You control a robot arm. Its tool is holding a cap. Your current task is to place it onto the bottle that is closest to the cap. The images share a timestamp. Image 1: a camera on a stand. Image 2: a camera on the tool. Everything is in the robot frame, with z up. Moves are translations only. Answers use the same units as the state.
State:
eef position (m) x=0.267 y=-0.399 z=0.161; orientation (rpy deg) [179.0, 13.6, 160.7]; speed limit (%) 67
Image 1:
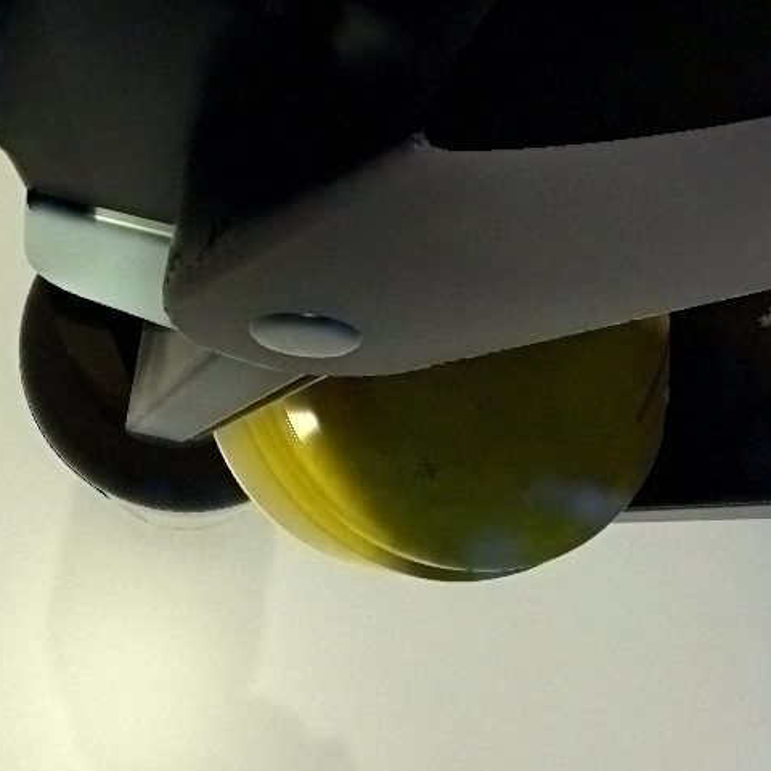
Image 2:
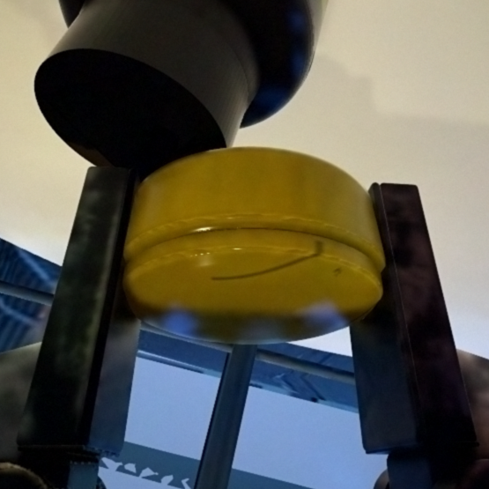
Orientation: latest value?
[179.0, 13.6, 160.7]
